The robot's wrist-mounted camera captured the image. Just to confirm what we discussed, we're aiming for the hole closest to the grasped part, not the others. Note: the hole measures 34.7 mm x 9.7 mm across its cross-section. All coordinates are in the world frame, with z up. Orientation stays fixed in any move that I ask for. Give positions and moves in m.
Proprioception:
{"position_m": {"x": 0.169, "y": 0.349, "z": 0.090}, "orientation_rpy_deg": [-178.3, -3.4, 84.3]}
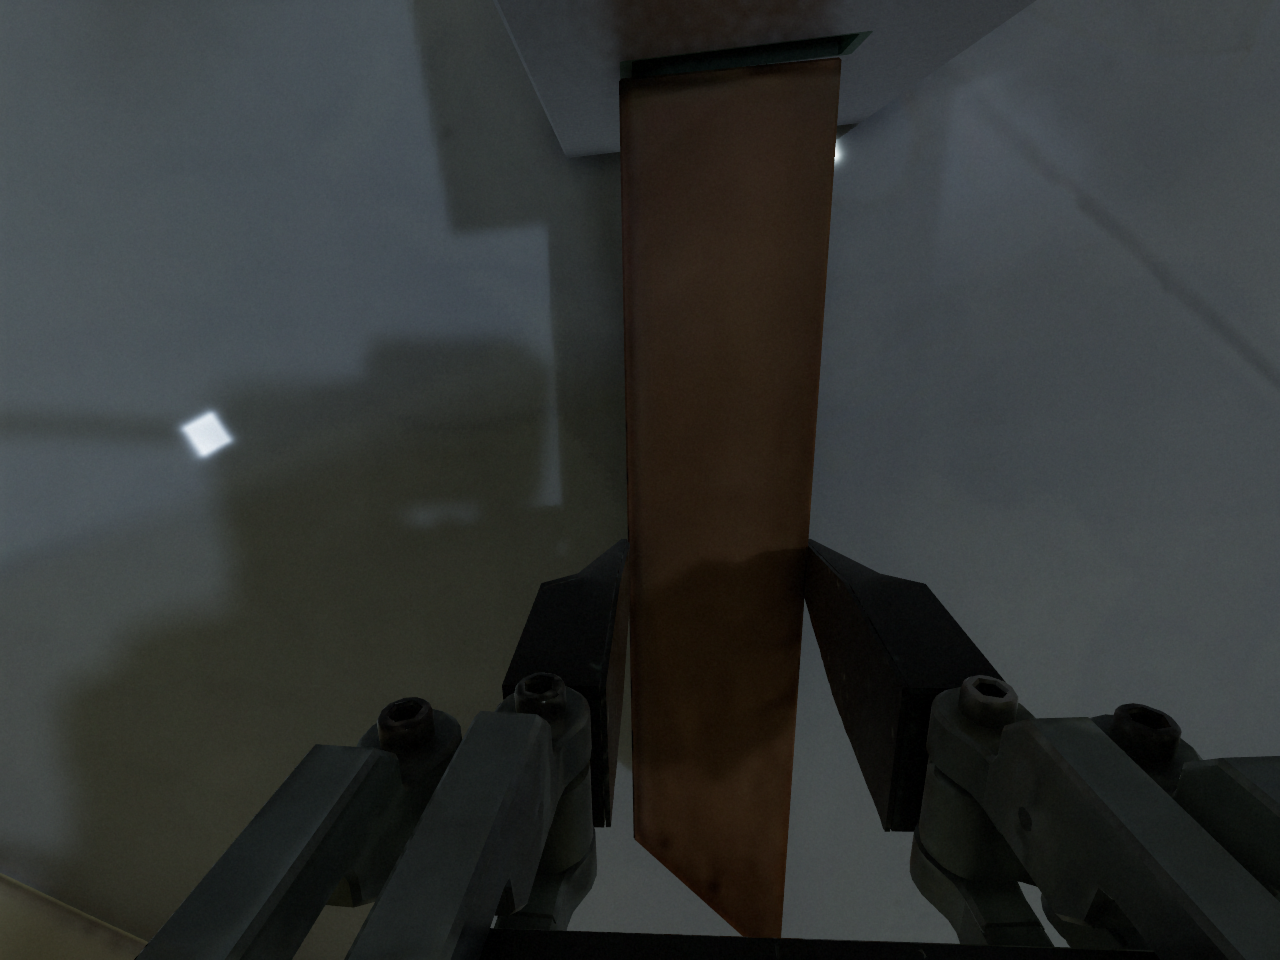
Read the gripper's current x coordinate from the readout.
0.169 m
